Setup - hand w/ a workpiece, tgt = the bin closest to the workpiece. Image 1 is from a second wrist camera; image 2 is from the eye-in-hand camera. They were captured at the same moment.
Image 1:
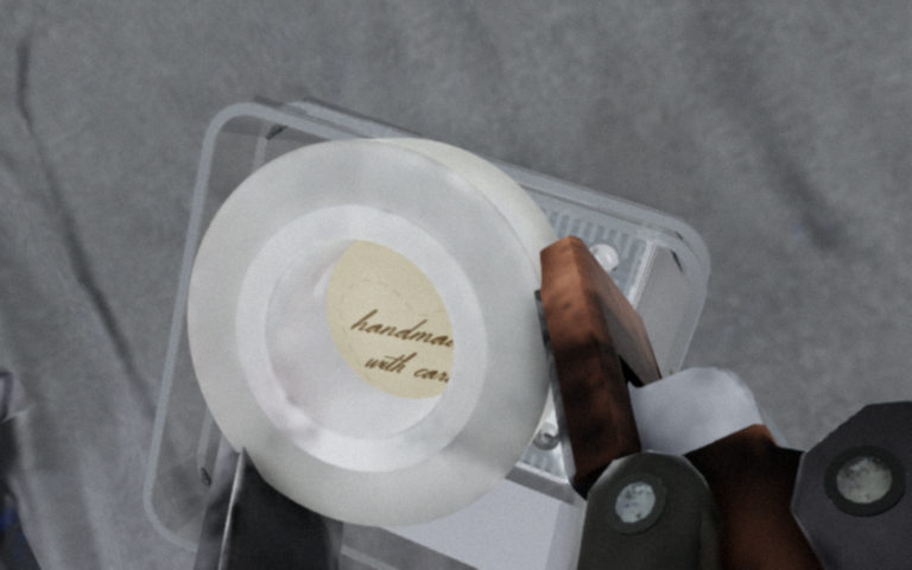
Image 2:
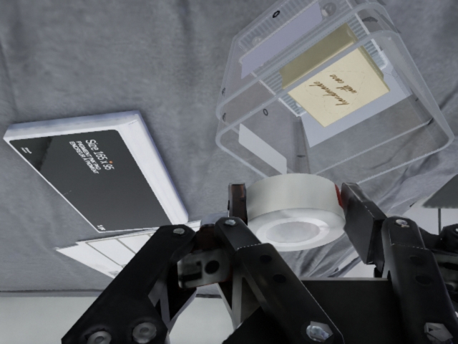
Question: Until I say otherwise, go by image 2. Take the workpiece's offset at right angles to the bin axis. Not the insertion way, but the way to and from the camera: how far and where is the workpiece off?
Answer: 5.9 mm too far from the camera
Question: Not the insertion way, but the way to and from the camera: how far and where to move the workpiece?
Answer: 5.9 mm closer to the camera
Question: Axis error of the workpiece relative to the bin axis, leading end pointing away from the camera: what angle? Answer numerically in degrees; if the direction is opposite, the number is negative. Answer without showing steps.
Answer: -2
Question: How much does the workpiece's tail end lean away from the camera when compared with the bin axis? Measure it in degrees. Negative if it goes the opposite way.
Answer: +2
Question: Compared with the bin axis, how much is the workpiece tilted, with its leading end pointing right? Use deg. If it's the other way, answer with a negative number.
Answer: +1
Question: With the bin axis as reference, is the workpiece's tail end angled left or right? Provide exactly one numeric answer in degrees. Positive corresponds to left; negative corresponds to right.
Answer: +1
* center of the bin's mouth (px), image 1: [386, 408]
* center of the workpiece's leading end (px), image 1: [407, 313]
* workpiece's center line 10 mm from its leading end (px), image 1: [382, 327]
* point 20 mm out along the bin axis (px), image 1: [343, 447]
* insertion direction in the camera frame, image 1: [0.30, -0.21, 0.93]
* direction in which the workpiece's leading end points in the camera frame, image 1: [0.31, -0.17, 0.94]
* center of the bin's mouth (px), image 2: [335, 141]
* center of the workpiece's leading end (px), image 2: [288, 199]
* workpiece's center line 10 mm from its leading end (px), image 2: [290, 216]
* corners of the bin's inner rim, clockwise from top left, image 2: [213, 139], [387, 28], [452, 143], [307, 203]
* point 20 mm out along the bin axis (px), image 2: [343, 171]
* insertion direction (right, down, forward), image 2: [-0.02, -0.81, 0.58]
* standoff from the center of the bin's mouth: 27.8 mm
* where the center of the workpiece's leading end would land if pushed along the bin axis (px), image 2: [282, 158]
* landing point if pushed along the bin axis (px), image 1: [459, 277]
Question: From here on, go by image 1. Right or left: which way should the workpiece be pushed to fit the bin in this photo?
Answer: It should be pushed to the left.
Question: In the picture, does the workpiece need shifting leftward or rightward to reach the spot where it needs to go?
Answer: It needs shifting leftward.
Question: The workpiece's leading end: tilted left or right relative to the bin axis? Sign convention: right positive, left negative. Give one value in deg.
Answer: +1
